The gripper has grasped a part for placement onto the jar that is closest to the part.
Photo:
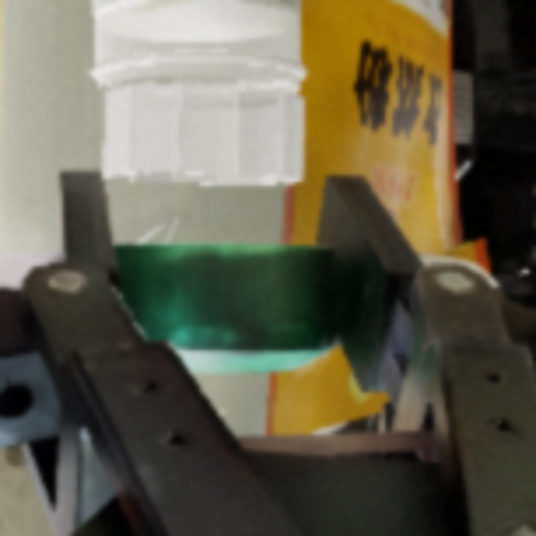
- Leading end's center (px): (215, 248)
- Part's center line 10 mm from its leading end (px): (214, 308)
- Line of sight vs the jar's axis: 87°
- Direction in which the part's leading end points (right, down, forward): [0.03, -0.99, 0.14]
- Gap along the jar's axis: 0.0119 m
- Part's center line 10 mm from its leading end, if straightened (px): (213, 307)
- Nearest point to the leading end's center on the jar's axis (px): (199, 247)
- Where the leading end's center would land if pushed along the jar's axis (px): (216, 177)
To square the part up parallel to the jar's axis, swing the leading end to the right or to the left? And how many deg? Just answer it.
0°
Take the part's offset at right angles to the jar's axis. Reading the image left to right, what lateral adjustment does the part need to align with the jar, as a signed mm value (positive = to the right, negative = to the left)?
-2.8 mm
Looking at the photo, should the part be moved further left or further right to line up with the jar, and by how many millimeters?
Further left, 2.8 mm
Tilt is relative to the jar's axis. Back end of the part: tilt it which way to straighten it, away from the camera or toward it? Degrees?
Away from the camera, 3°
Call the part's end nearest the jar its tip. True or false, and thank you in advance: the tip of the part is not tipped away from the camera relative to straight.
False
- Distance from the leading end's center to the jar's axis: 0.0102 m
